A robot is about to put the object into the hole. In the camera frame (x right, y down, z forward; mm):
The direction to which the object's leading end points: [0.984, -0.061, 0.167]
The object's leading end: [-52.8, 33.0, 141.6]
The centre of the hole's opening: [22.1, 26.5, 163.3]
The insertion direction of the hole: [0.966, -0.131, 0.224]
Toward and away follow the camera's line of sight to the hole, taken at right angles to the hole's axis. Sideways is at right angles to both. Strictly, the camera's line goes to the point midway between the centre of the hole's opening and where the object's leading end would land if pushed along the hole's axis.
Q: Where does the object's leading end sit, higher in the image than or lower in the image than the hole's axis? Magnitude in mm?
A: Higher, 2.8 mm
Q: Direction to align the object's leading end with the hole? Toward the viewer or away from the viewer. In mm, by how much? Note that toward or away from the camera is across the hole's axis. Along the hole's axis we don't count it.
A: Away, 5.0 mm
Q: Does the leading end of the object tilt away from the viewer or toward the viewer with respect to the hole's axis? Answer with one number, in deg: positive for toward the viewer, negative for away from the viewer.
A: 3
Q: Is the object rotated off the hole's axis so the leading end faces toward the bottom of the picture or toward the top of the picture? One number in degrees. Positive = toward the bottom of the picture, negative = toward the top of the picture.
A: 5
